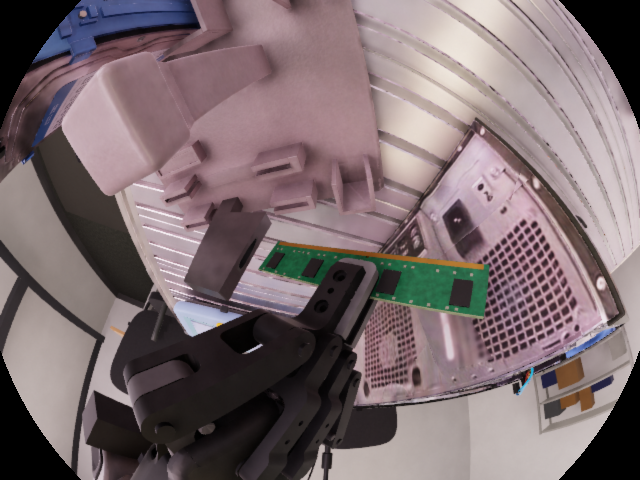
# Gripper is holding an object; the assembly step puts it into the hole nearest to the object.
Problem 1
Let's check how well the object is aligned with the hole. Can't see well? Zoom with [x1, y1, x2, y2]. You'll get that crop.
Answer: [220, 150, 390, 320]
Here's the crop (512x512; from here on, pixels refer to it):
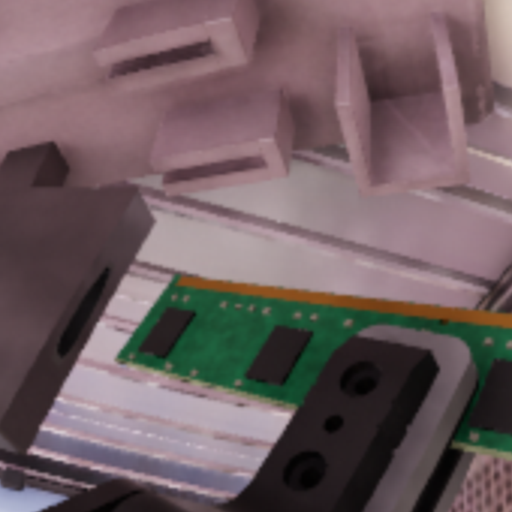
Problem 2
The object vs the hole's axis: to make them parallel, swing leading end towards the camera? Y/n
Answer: Yes
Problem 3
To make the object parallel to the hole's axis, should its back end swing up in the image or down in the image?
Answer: Up
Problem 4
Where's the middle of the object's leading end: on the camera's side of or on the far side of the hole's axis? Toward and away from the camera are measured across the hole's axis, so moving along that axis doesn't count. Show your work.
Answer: Leading end at (146, 317), hole at (84, 310)
Gap along the axis ≈ 20.9 mm
Pushed straight in, it lands at (79, 309)
Its miss has a component of 5.8 px towards the camera
Scale that way ≈ 2.56 px/mm
Offset = 5.8 / 2.56 = 2.3 mm
So: Camera's side
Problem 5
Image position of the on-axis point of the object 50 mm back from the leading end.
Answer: (320, 350)
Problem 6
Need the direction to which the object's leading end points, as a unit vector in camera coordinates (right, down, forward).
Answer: [-0.79, -0.08, 0.61]
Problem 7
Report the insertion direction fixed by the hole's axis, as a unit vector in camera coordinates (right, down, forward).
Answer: [-0.92, -0.07, 0.39]
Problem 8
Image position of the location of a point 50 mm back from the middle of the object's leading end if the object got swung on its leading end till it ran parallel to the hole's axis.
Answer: (352, 341)
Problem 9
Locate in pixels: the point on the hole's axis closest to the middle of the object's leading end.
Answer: (152, 319)
